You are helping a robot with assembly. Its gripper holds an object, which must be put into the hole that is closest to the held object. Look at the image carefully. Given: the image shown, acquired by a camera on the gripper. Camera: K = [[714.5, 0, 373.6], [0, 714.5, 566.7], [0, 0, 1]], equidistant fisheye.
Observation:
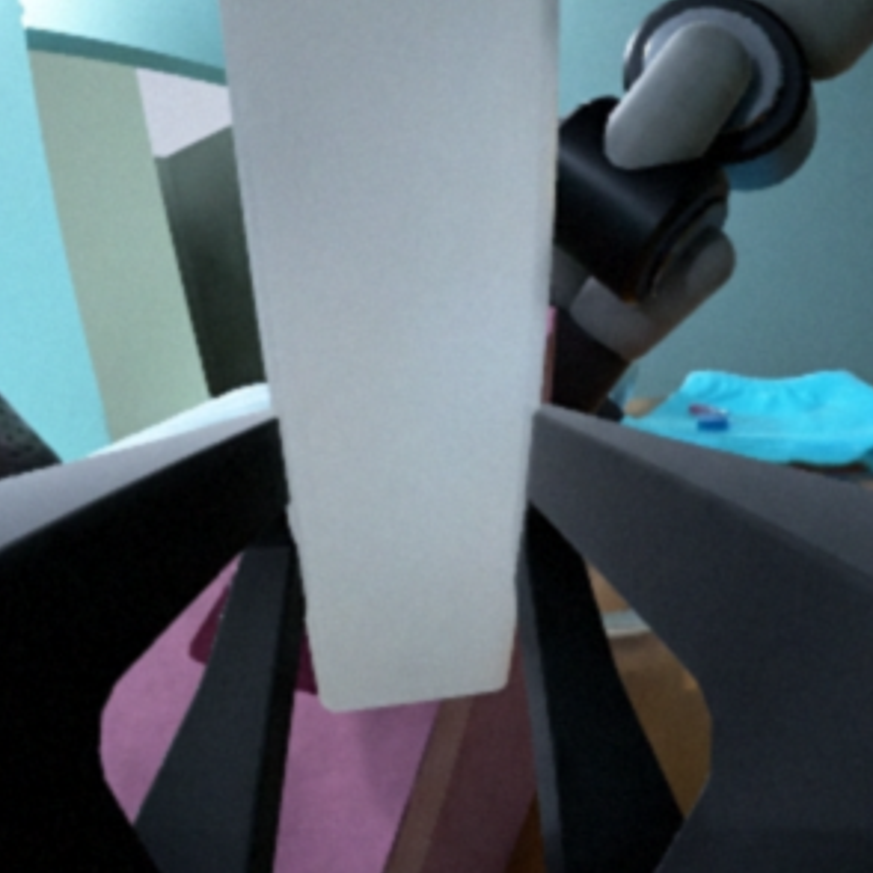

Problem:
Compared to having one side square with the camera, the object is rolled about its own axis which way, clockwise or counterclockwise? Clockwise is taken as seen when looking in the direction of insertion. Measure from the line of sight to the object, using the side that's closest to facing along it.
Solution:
counterclockwise
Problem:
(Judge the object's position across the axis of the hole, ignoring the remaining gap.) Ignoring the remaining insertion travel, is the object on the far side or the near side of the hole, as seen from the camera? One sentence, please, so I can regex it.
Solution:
It is on the near side.
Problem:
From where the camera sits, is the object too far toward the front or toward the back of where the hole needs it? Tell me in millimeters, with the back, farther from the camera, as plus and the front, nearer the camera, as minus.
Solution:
-12.0 mm
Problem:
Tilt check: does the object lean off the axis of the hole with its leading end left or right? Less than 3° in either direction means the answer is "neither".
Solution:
neither
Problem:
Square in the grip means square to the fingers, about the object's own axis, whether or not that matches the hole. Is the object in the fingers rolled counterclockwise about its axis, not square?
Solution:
yes
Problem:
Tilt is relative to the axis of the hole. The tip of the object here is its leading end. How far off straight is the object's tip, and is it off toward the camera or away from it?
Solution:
2°, toward the camera
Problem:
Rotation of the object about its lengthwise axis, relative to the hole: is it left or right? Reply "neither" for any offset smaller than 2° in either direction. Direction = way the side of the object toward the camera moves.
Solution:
right
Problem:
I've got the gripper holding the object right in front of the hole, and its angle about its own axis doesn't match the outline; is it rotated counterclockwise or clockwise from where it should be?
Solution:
It's rotated 27° counterclockwise from where it should be.
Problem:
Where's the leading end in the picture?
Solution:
[401, 634]
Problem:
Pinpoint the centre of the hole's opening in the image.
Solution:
[308, 606]
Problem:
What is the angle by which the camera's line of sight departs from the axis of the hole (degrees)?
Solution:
44
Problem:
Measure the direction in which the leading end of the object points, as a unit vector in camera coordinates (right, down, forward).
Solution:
[0.05, 0.74, 0.67]
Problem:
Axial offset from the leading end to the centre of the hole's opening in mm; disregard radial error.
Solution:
3.5 mm
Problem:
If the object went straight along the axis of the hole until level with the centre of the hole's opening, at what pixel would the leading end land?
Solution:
[402, 648]
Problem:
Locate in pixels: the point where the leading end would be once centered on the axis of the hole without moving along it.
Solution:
[306, 592]
